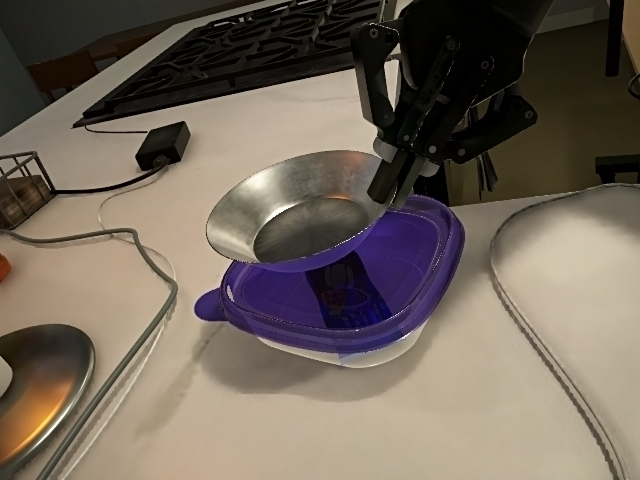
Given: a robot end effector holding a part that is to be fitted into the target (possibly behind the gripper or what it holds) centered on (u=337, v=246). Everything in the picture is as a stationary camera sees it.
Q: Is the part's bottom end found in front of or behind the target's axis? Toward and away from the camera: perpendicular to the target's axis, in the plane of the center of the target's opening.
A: In front
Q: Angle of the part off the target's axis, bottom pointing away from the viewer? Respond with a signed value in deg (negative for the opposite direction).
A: 1
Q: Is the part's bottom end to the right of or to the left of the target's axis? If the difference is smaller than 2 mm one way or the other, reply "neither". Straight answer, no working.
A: Left
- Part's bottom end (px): (310, 232)
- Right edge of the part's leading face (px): (370, 213)
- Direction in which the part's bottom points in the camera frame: [0.26, 0.78, 0.56]
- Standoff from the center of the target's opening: 23.9 mm
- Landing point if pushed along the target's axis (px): (319, 258)
